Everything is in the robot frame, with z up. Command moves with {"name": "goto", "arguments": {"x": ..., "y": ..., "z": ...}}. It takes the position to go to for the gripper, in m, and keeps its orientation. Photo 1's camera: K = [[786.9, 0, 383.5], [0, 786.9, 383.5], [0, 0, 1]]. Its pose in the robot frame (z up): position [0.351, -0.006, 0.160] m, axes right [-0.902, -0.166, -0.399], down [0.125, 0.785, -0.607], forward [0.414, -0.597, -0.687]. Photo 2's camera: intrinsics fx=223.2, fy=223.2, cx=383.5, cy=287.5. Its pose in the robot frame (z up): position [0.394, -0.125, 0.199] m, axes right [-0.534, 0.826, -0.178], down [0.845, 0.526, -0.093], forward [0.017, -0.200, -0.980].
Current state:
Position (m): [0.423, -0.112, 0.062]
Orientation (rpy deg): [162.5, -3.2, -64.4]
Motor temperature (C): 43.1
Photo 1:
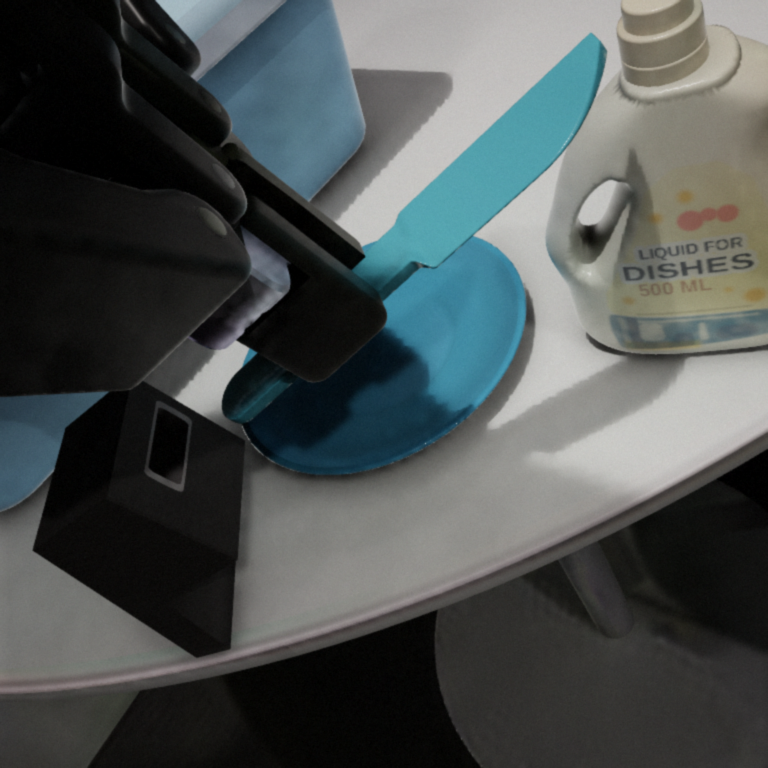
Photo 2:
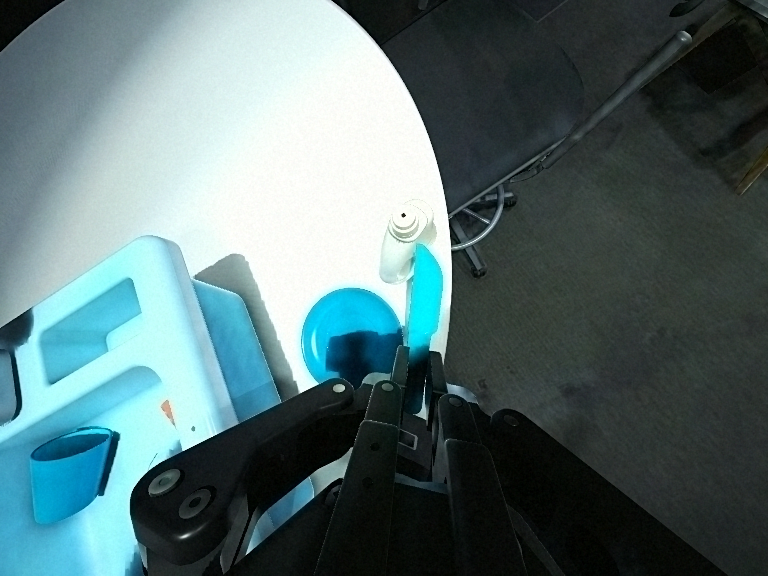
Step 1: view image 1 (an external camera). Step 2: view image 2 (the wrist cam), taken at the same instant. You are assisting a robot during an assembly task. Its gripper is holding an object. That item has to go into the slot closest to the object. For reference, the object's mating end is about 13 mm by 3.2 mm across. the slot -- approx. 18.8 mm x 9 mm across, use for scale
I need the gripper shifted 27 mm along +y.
{"name": "goto", "arguments": {"x": 0.423, "y": -0.085, "z": 0.062}}
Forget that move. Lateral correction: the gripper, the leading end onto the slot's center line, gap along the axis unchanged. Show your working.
Now at [0.423, -0.112, 0.062]
Move by [0.001, -0.001, 0.001]
x: 0.423 + 0.001 = 0.424
y: -0.112 - 0.001 = -0.113
z: 0.062 + 0.001 = 0.063
Answer: {"name": "goto", "arguments": {"x": 0.424, "y": -0.113, "z": 0.063}}
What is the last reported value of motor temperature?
43.1 C
